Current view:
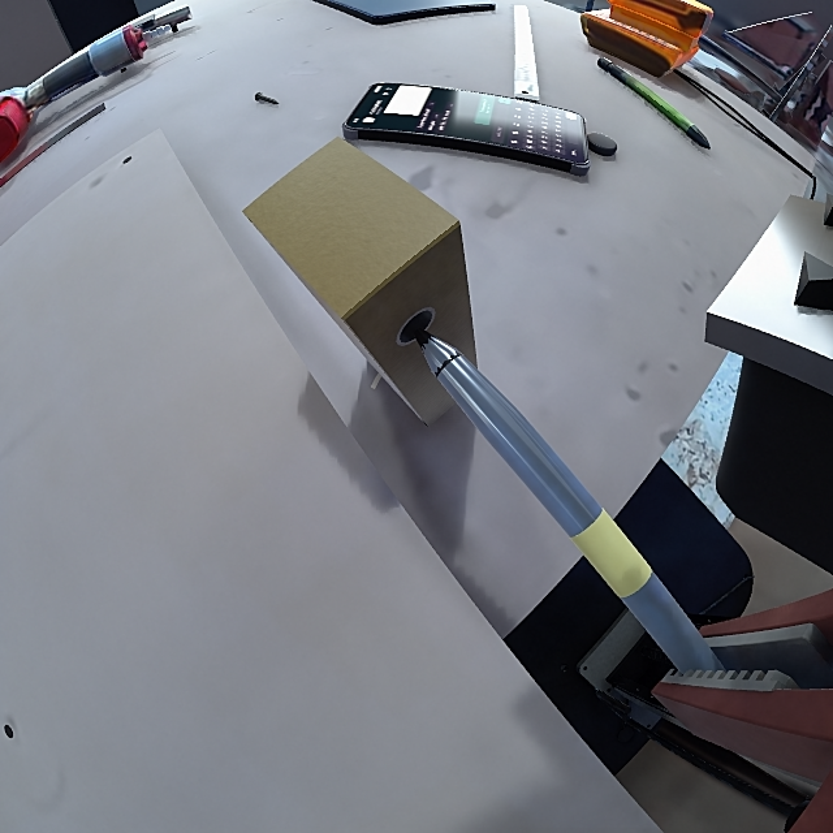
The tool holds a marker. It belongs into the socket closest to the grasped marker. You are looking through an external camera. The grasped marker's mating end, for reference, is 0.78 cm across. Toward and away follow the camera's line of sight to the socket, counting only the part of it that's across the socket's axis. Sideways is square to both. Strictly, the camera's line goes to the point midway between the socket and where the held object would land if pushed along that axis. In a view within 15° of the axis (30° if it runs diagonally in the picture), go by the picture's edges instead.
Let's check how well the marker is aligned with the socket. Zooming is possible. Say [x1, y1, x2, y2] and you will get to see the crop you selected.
[360, 260, 530, 430]
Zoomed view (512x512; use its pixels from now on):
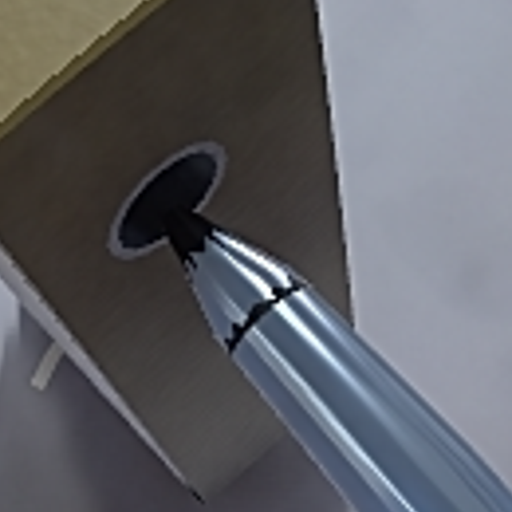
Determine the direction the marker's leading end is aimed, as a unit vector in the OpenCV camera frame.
[-0.64, -0.74, 0.19]
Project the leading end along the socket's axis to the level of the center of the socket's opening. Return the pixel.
(144, 187)
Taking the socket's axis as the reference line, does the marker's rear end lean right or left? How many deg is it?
2° left
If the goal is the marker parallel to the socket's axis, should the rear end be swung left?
No
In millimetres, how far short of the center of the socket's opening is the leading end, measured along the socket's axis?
3.0 mm
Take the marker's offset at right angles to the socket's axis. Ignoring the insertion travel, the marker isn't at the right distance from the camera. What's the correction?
Move it farther from the camera.
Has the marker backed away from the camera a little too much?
No
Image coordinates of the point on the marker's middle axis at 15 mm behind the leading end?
(318, 374)
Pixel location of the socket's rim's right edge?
(214, 155)
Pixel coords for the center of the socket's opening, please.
(168, 201)
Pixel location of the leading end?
(172, 214)
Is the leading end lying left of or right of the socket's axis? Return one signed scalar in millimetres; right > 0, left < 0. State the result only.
-0.5
